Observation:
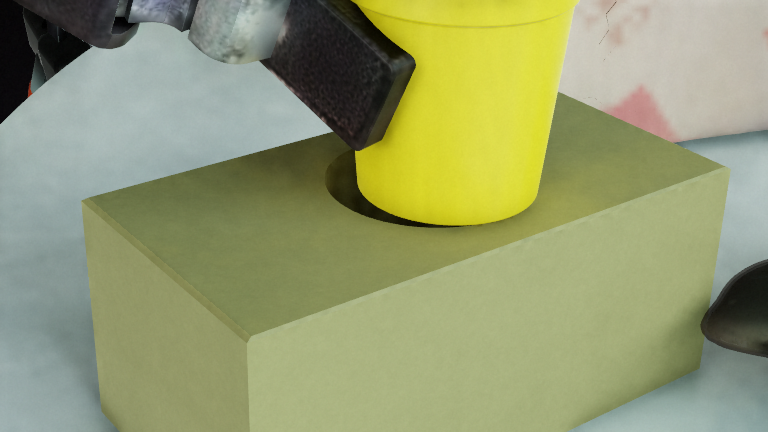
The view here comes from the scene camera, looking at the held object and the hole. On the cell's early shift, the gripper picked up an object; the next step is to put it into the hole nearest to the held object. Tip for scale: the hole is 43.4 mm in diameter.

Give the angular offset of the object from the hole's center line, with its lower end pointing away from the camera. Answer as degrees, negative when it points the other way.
0
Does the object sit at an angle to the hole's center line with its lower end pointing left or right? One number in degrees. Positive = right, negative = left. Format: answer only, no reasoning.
-1
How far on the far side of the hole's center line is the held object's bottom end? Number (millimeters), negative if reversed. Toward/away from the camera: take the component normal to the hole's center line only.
-3
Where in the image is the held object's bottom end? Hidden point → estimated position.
(447,184)
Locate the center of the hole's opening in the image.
(429,178)
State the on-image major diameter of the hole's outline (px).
211
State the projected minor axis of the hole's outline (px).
91
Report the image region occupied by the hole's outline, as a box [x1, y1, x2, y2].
[324, 136, 535, 227]
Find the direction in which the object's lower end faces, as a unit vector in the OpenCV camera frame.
[-0.03, 0.89, 0.46]
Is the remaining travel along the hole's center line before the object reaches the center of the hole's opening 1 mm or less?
Yes
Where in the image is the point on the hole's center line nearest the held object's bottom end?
(430,176)
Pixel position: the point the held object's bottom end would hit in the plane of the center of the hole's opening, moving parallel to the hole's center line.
(447,186)
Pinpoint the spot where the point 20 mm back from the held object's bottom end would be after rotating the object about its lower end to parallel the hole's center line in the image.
(451,92)
